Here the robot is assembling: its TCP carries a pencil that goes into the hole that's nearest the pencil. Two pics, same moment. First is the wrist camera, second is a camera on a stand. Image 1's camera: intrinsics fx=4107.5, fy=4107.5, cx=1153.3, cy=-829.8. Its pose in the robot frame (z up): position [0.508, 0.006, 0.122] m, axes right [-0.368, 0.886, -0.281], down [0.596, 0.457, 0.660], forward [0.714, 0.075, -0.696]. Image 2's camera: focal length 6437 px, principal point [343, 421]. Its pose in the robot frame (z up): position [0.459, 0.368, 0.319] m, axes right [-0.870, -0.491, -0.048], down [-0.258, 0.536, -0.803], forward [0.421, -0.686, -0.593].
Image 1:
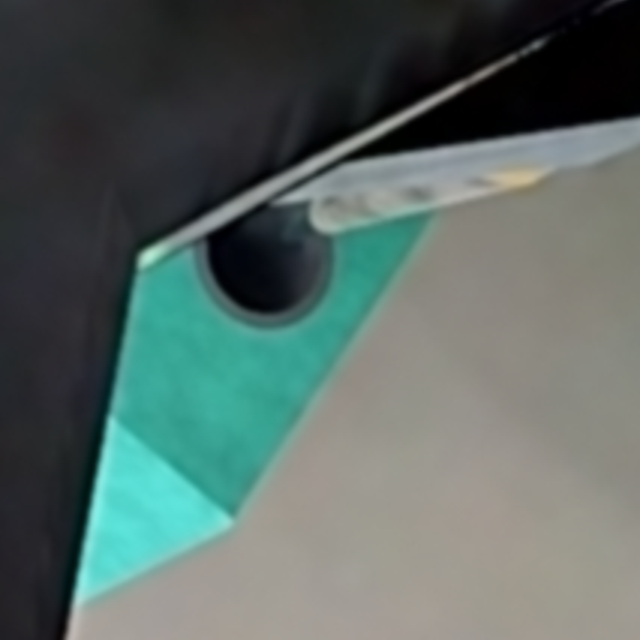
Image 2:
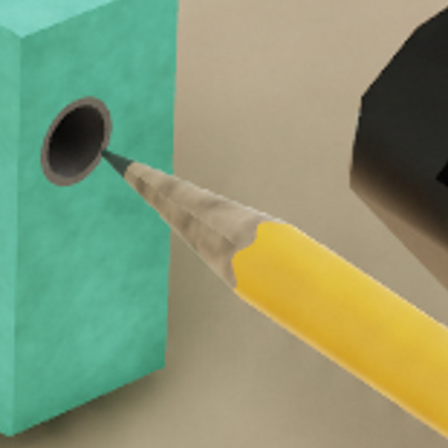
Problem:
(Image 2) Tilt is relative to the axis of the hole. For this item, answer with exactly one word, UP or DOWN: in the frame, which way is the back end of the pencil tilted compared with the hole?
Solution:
DOWN
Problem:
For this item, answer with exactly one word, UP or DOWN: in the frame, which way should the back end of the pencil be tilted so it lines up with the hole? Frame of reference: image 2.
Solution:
UP
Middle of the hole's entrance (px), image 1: [264, 251]
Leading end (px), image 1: [285, 237]
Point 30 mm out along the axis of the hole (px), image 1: [567, 73]
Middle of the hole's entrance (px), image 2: [76, 141]
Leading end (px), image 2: [102, 151]
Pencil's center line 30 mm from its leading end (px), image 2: [350, 318]
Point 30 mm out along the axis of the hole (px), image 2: [332, 284]
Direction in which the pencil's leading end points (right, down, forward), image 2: [-0.67, -0.46, 0.58]
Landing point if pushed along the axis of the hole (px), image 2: [78, 138]
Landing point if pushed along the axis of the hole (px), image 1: [258, 253]
